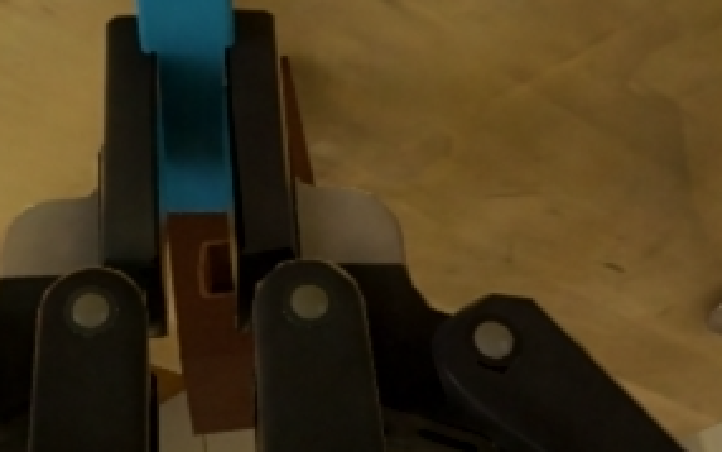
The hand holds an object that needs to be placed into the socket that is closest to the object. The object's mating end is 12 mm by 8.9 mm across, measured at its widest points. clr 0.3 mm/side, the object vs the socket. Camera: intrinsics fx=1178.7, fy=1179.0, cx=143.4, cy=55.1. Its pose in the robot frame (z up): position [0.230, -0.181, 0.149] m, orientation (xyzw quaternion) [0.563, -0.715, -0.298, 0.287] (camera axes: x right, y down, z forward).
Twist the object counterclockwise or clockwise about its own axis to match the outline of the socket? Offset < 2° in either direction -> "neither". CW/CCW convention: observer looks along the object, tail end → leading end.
Counterclockwise
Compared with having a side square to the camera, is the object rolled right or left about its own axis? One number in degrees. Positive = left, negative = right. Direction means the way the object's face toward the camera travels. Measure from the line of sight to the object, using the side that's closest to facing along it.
3.1
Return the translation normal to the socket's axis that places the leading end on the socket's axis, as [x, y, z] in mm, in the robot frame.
[-0.5, -5.1, -2.4]
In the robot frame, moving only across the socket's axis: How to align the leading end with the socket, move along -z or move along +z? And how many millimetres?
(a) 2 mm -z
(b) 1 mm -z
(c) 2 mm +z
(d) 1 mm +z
a
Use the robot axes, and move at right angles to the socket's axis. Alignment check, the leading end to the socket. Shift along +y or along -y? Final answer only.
-y
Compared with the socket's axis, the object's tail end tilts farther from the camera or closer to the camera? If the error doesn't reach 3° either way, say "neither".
neither
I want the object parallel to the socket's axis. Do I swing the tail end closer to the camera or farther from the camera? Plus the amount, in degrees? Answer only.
Closer, 1.5°
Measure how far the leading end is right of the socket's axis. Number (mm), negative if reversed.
-5
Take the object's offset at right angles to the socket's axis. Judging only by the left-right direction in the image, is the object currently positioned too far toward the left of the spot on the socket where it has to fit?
Yes
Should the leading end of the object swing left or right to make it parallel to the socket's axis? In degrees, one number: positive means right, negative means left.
1.5
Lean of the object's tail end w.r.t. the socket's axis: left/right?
Right
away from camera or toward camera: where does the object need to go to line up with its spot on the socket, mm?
away from camera, 3 mm
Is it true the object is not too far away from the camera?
Yes
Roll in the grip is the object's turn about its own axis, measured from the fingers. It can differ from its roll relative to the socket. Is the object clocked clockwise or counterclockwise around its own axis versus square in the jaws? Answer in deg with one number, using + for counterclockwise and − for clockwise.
-1.2
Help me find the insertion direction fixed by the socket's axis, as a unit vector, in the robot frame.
[-1.00, 0.10, 0.00]
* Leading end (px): [200, 190]
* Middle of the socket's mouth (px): [239, 265]
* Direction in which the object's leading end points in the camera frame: [0.08, 0.67, 0.74]
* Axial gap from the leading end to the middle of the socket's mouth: 28 mm
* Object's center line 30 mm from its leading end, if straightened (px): [184, 62]
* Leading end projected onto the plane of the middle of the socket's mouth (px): [211, 281]
